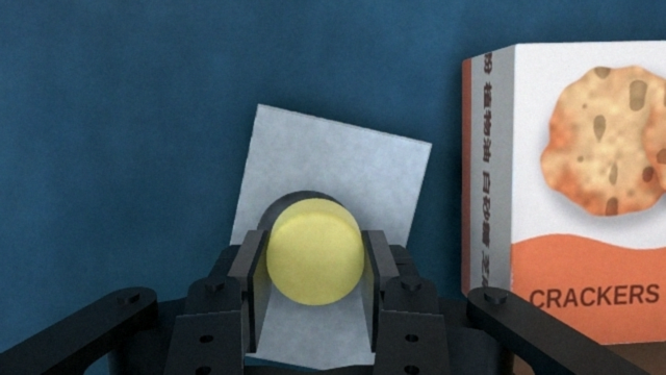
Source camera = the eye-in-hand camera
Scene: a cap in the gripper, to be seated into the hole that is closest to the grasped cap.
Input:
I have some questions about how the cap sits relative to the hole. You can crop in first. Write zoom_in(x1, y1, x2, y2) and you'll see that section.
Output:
zoom_in(210, 120, 450, 360)
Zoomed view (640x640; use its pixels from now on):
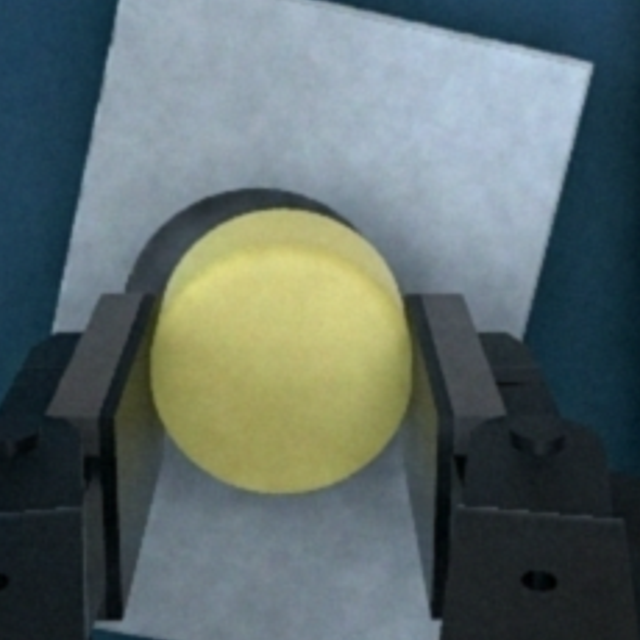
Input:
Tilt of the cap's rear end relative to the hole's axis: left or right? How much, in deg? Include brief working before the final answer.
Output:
Leading end at (282, 326)
10 mm back along its center line: (282, 353)
If it were straight, that would be at (283, 349)
The difference has a component of 1.6 px left
At about 8.37 px/mm, that's 1.6 / 8.37 = 0.2 mm
Its rear end leans asin(0.2 / 10) = 1° that way, so its leading end points right
Final answer: 1° left
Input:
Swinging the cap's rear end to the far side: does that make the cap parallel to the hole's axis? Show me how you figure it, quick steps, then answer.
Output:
If it were straight, the cap would be seen about 16° from end-on
It's seen about 19° from end-on
Its rear end leans 19 - 16 = 3° to the far side, so its leading end points to the near side
Final answer: no
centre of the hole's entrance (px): (257, 321)
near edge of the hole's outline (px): (255, 187)
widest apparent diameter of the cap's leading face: 244 px
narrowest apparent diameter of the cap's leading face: 230 px
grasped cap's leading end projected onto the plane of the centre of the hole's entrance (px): (281, 314)
